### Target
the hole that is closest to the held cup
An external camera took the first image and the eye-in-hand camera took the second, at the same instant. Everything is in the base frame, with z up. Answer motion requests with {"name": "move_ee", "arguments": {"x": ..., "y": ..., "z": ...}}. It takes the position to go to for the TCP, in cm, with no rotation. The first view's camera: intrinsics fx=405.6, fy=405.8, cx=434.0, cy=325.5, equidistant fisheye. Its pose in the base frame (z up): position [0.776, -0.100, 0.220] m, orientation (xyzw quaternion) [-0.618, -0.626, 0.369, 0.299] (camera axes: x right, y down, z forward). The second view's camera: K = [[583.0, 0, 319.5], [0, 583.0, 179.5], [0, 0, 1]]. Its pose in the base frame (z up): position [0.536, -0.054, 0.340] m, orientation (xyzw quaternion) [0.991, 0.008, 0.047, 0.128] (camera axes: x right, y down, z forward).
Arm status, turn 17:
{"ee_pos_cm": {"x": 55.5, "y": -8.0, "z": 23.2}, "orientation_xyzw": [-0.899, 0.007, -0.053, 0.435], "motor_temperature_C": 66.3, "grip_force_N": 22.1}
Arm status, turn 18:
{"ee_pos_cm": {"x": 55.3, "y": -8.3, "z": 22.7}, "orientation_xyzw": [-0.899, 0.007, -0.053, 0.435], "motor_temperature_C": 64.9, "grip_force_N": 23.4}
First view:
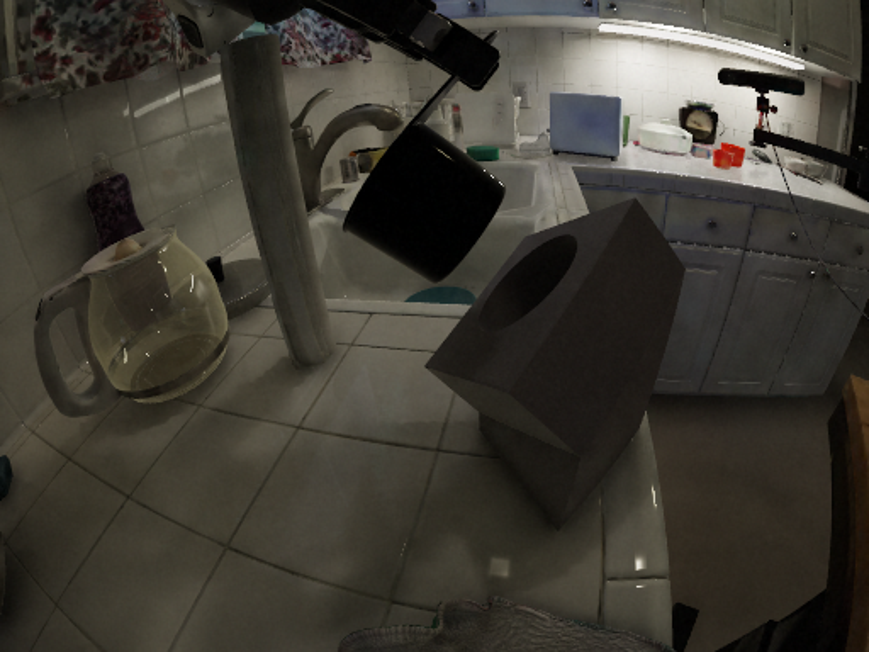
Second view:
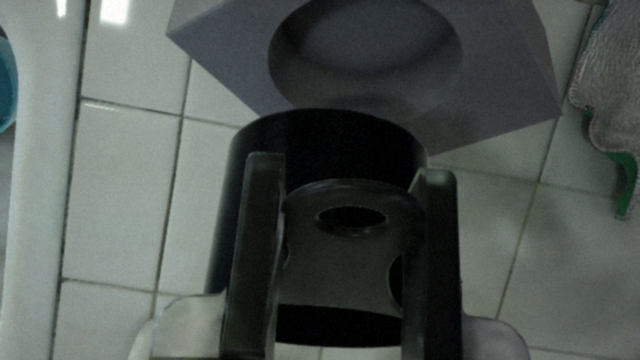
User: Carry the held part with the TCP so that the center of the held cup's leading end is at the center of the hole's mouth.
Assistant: {"name": "move_ee", "arguments": {"x": 56.8, "y": -5.3, "z": 20.4}}

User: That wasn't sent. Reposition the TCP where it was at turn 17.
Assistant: {"name": "move_ee", "arguments": {"x": 55.5, "y": -8.0, "z": 23.2}}
